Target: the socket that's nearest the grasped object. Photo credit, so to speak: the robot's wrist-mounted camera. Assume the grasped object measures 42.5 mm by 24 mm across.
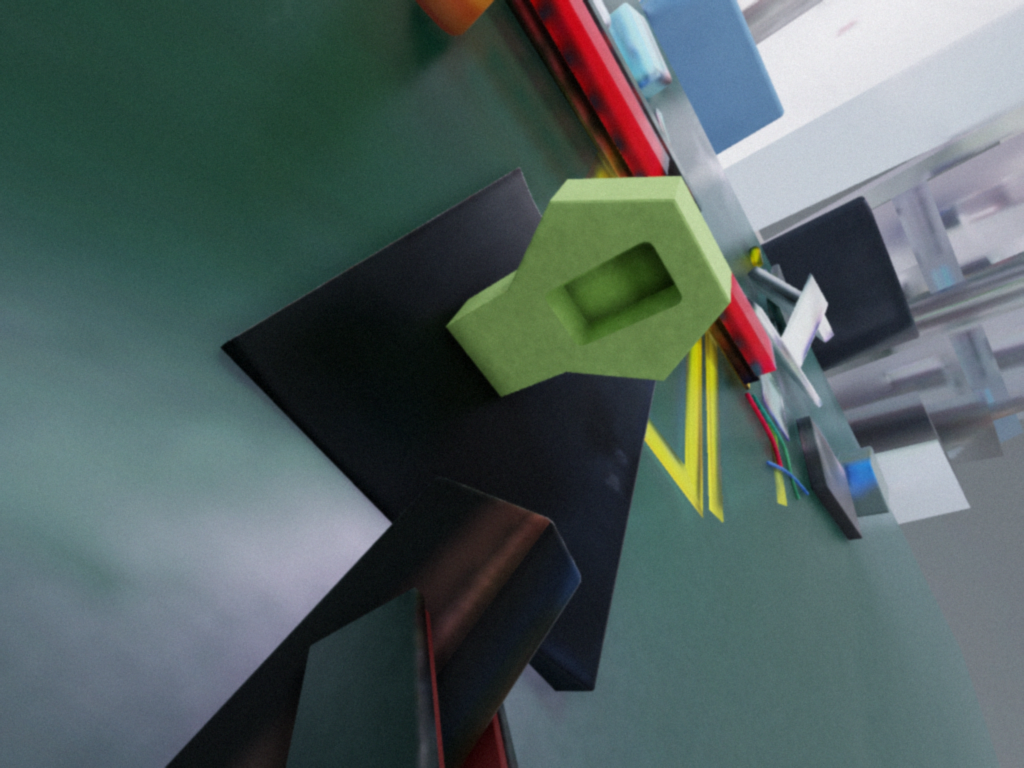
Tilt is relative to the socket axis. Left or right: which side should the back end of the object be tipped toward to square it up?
Right

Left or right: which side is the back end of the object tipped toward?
Left

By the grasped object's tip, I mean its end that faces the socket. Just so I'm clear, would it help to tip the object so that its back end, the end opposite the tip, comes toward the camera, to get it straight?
Yes

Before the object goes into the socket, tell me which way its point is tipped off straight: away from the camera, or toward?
Toward

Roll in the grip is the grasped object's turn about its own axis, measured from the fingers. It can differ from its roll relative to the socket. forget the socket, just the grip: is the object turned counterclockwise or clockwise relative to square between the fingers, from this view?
clockwise

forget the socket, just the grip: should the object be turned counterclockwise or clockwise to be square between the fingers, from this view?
counterclockwise

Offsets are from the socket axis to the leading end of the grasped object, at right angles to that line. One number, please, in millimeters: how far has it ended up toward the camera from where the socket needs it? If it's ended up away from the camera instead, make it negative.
-21.2 mm

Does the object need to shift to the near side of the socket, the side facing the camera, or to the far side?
near

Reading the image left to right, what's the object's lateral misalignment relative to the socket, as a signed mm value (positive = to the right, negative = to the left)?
-3.2 mm

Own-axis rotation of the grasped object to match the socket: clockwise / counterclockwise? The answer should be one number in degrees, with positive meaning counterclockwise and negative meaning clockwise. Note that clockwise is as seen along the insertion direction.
16

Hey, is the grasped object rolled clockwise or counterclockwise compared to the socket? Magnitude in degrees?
16° clockwise

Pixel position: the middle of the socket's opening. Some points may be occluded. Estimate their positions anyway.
x=610, y=298

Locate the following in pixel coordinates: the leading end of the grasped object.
x=507, y=521

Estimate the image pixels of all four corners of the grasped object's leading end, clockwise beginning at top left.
x=437, y=471, x=554, y=516, x=586, y=577, x=472, y=525

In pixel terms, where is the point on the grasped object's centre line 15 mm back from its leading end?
x=470, y=568

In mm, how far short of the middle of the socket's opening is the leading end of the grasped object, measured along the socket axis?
89.2 mm

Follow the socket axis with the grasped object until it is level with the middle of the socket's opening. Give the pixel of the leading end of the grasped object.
x=583, y=340

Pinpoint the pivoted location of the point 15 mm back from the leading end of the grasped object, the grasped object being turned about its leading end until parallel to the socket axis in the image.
x=486, y=570
